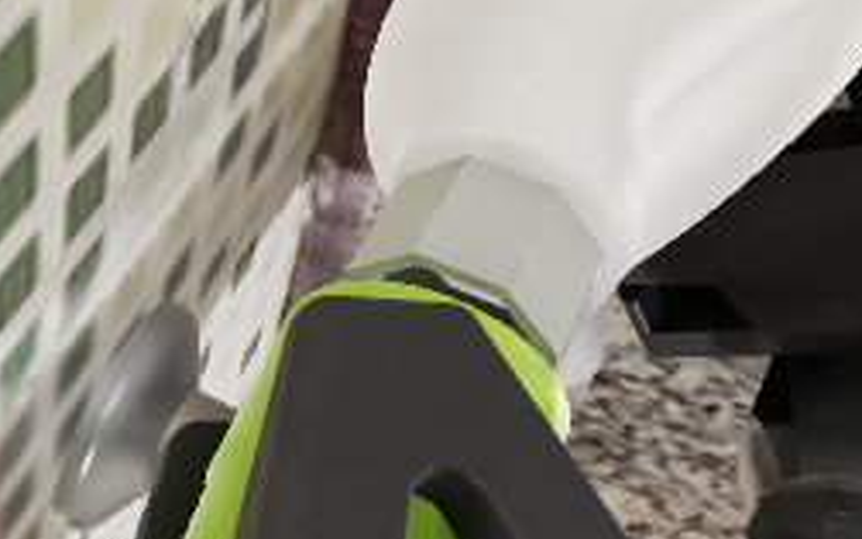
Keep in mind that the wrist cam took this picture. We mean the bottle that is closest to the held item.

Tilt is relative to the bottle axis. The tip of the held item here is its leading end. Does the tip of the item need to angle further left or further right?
Further right

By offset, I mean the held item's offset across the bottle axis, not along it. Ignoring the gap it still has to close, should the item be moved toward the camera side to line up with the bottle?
Yes

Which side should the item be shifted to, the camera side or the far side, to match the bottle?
The camera side, 2 mm.

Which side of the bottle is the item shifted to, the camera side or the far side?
The far side, 2 mm.

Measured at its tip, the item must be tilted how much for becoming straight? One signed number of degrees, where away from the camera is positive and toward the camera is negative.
+2°

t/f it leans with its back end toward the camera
false
